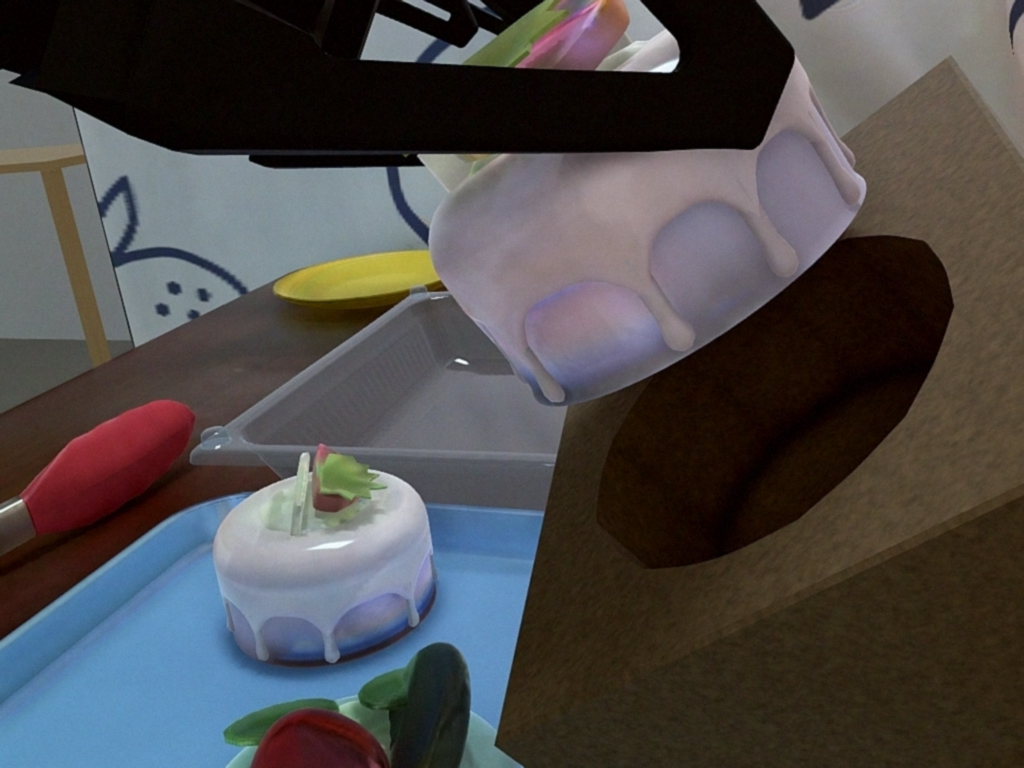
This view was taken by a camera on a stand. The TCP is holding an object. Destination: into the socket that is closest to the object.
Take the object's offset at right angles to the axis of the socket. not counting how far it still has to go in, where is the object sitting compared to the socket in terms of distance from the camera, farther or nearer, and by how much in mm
farther, 17.7 mm
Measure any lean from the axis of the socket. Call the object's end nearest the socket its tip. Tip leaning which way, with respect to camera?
Toward the camera.
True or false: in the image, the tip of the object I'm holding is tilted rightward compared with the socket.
False
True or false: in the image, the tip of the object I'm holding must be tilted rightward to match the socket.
True
